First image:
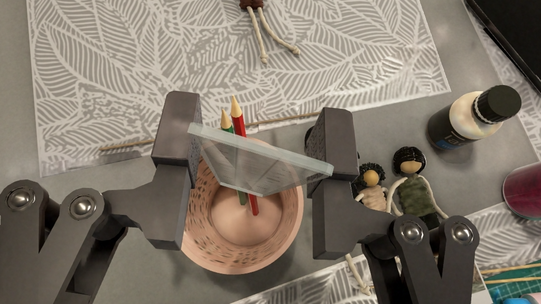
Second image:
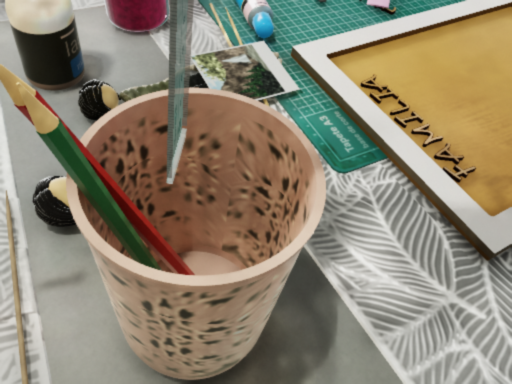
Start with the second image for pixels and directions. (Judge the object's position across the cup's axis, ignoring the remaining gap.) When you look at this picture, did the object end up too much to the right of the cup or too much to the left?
left

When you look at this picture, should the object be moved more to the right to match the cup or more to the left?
right

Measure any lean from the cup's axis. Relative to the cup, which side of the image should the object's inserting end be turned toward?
Right

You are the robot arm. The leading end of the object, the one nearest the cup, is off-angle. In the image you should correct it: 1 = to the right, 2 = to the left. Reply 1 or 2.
1

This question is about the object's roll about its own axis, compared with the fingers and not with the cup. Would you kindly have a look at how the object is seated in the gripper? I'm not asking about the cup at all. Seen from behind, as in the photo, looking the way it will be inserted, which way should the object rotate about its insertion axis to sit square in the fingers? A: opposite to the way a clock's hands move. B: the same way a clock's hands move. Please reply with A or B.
A

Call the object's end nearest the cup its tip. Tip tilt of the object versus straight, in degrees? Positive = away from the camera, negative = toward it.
-6°

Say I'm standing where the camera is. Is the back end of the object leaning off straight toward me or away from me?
Away

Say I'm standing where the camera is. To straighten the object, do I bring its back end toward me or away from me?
Toward

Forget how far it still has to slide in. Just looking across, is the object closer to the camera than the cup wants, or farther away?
farther away

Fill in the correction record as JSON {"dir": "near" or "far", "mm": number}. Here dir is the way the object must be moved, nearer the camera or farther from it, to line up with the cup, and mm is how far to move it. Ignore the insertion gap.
{"dir": "near", "mm": 3.4}
